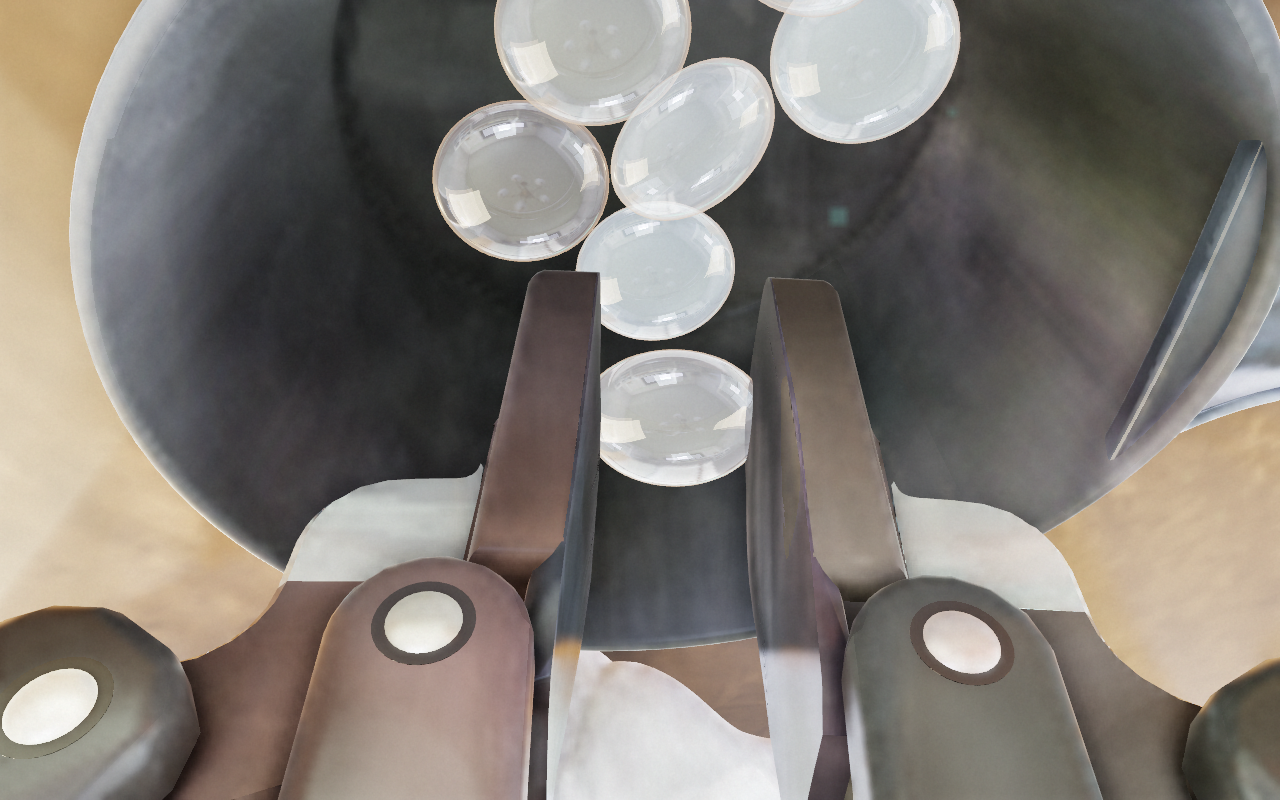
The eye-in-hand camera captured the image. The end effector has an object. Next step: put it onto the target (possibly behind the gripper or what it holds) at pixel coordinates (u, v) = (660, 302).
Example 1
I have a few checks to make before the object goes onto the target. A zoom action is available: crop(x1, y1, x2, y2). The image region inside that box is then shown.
crop(560, 200, 910, 550)
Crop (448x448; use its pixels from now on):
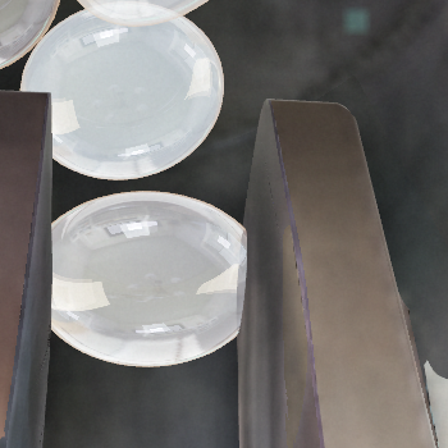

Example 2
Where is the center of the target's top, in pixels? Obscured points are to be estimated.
(128,131)

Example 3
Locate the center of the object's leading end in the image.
(146,246)

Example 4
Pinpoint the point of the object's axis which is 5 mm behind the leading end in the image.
(145,296)

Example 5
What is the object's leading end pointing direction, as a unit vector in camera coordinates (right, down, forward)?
[0.03, -0.81, 0.58]

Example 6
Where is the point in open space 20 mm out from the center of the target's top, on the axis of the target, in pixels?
(153,294)

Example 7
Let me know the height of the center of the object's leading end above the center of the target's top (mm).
14.5

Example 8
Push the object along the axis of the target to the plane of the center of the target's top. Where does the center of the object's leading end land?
(129,132)

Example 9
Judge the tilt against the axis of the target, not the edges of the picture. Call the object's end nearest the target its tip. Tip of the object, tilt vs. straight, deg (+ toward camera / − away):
7.4°

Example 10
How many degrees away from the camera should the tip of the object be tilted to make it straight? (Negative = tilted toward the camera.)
7.4°

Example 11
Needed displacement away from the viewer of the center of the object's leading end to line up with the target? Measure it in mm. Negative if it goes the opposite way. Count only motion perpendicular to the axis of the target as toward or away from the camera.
-0.1

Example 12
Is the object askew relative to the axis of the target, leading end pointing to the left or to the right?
Right

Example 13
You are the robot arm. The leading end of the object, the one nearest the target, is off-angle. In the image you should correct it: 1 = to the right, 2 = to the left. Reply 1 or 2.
2
